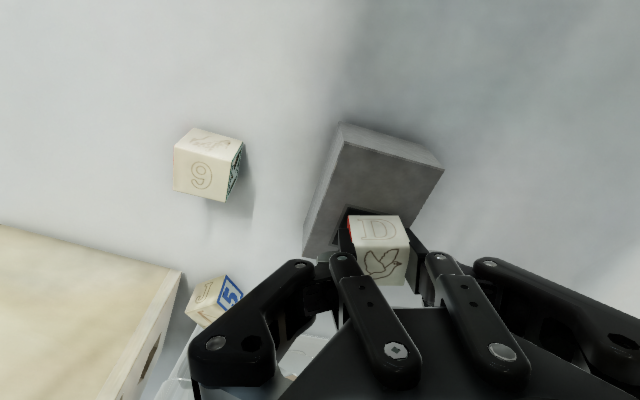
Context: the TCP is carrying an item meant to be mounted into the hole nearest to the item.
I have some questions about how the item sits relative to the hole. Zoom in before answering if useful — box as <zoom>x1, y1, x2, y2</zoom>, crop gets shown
<zoom>290, 160, 440, 310</zoom>
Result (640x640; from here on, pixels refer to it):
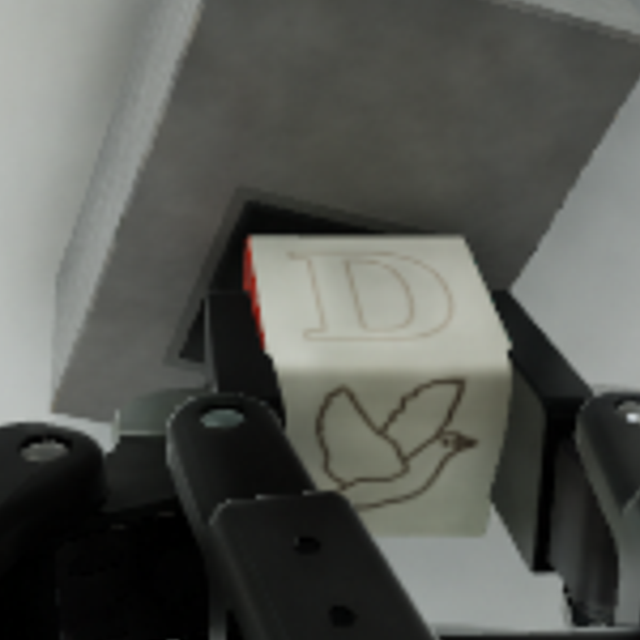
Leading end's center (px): (345, 316)
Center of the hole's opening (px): (311, 305)
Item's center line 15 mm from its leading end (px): (362, 382)
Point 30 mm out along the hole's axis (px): (345, 457)
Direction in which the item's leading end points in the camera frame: [0.00, -0.50, 0.87]
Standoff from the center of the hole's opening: 2 mm
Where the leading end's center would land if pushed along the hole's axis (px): (343, 308)

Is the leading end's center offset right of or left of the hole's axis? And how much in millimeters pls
4 mm right

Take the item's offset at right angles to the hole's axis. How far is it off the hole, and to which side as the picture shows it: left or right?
4 mm to the right

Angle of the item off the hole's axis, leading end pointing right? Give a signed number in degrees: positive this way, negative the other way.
0

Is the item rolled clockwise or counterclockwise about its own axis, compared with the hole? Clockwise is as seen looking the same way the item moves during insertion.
Counterclockwise

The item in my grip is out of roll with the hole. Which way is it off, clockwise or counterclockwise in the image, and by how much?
Counterclockwise, by 17°.

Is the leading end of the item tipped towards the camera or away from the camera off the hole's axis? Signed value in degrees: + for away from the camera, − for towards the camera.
4

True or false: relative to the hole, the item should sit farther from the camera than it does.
False

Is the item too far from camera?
Yes
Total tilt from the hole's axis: 4°
